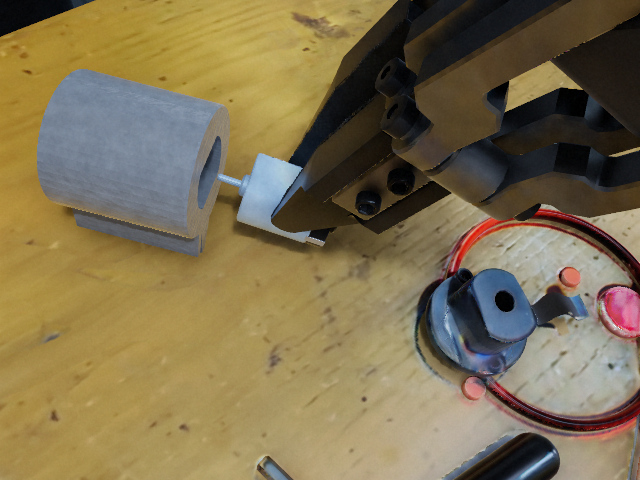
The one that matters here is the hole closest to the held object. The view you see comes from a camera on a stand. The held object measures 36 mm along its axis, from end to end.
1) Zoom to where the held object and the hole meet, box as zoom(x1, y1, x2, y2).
zoom(170, 100, 330, 260)
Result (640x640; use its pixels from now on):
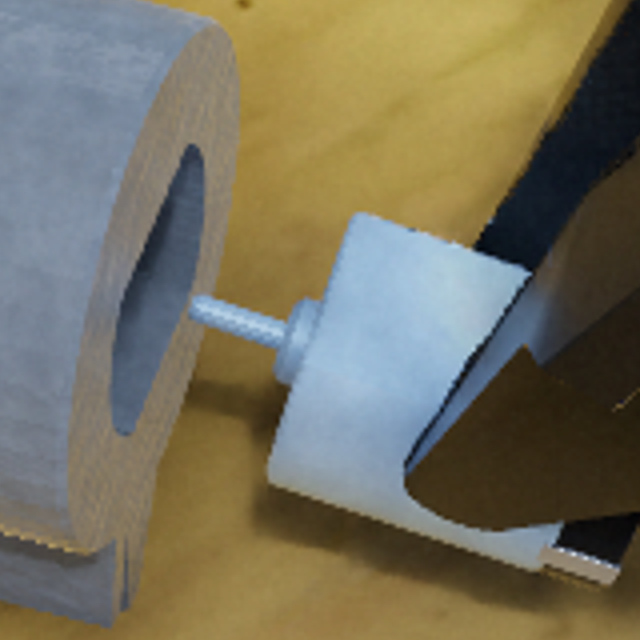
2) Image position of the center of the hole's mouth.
x=159, y=291
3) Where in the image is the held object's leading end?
x=191, y=305
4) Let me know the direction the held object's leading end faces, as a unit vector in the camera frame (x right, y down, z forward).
[-0.94, -0.31, -0.12]
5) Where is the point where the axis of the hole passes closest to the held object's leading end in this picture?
x=193, y=300
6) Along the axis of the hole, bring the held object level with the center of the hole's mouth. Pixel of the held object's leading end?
x=158, y=297
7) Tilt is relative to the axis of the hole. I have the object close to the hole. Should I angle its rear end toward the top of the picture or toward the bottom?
Top
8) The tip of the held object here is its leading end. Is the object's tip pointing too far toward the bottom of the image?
No
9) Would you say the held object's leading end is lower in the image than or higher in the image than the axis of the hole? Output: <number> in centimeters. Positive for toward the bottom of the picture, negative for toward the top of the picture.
0.04
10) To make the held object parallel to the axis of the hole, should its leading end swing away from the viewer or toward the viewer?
away
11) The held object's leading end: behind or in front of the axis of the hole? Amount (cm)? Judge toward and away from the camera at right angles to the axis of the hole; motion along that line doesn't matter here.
behind, 0.01 cm
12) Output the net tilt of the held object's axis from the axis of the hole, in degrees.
8°
